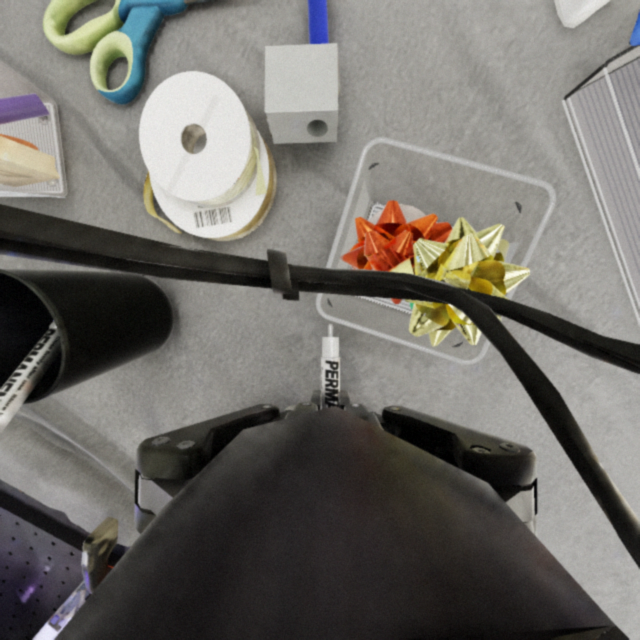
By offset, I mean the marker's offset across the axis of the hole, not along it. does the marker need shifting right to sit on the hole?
no

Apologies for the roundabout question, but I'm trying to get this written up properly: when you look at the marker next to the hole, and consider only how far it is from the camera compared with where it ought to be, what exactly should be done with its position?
Move it closer to the camera
